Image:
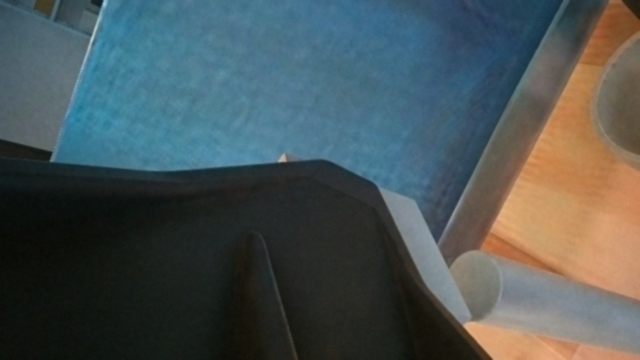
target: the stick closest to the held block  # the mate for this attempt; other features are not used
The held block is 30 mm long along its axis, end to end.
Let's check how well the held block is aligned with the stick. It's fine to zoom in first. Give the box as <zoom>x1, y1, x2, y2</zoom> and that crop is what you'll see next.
<zoom>230, 60, 530, 360</zoom>
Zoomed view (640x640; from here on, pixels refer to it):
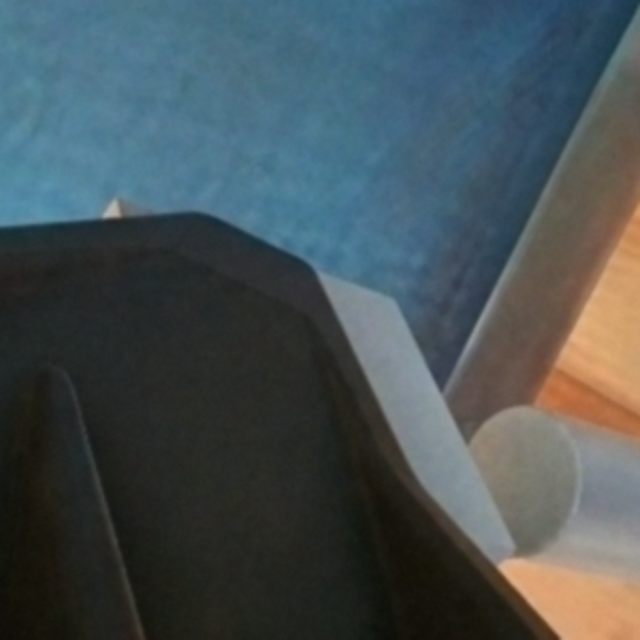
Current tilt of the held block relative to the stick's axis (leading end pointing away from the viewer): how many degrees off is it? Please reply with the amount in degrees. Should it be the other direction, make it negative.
-1.5
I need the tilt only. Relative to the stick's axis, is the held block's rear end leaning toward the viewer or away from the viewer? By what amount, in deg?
1.5° away
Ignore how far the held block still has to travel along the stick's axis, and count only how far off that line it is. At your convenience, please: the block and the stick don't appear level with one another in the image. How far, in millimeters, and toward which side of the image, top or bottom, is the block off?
Toward the bottom, 6.0 mm
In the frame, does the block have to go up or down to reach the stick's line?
It has to go up in the frame.
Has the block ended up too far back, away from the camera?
Yes
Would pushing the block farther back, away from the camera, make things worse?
Yes
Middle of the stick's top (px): [515, 479]
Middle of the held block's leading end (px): [349, 507]
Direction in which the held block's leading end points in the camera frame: [0.83, 0.29, 0.47]
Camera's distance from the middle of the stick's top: 10.7 cm
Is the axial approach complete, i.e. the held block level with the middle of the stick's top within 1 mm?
No
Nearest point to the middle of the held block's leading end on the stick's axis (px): [380, 444]
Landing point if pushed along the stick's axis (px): [485, 536]
